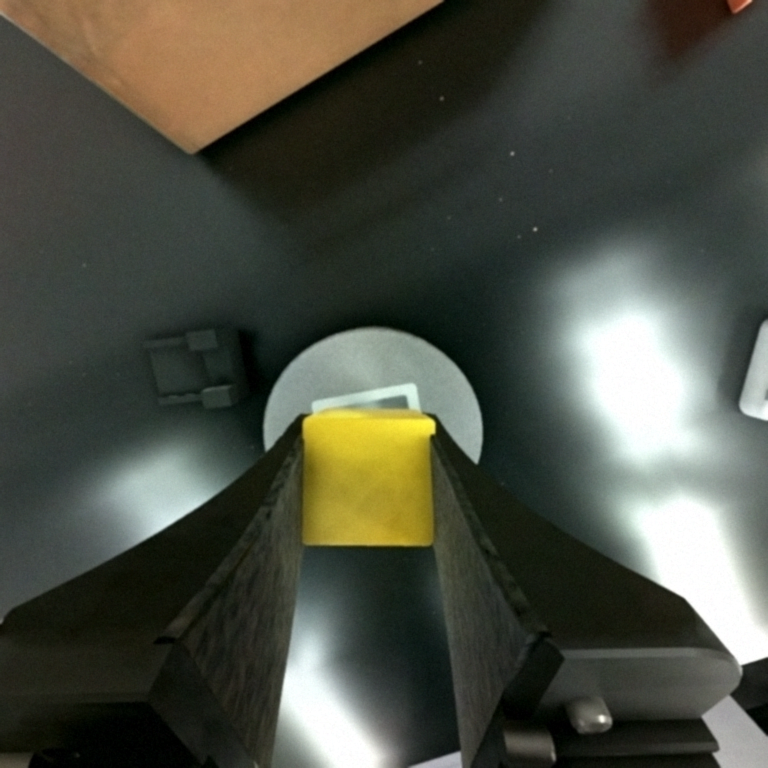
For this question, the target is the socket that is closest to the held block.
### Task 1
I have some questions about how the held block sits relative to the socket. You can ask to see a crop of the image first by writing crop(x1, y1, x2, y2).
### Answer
crop(260, 330, 490, 560)
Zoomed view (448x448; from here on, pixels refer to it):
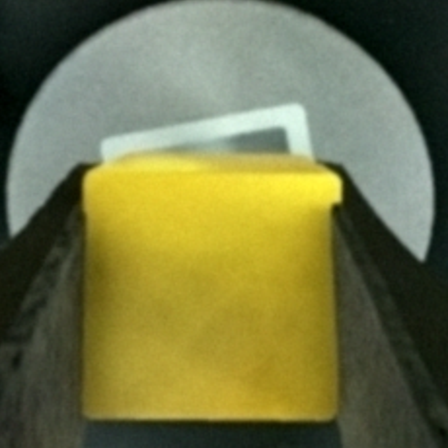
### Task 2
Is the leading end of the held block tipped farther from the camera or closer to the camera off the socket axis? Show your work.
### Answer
If it were straight, the held block would be seen about 25° from end-on
It's seen about 13° from end-on
Its back end leans 25 - 13 = 12° closer to the camera, so its leading end points farther from the camera
Final answer: farther
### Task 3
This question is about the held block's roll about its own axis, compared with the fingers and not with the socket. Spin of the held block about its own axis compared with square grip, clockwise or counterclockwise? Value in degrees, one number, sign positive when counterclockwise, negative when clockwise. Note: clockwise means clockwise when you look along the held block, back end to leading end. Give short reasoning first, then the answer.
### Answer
Across its leading end, its midline runs from (121, 243) to (310, 245)
Square in the fingers, that would run from (121, 245) to (310, 243)
So it's rolled about 1° clockwise
Final answer: -1
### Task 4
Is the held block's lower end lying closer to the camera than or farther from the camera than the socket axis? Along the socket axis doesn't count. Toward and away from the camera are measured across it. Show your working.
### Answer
Leading end at (216, 244), socket at (219, 214)
Gap along the axis ≈ 25.9 mm
Pushed straight in, it lands at (221, 195)
Its miss has a component of 18.8 px closer to the camera
Scale that way ≈ 4.1 px/mm
Offset = 18.8 / 4.1 = 4.6 mm
Final answer: closer
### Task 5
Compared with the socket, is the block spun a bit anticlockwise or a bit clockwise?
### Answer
clockwise
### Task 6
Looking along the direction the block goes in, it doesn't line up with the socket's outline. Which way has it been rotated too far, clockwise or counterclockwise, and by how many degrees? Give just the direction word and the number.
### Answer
clockwise 12
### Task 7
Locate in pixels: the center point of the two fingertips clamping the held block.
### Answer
(214, 209)
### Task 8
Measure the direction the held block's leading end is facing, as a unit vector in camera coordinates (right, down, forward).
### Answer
[-0.02, 0.00, 1.00]
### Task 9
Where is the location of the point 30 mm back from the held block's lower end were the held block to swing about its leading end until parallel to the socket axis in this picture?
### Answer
(206, 337)
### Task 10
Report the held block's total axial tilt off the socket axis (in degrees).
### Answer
12 degrees
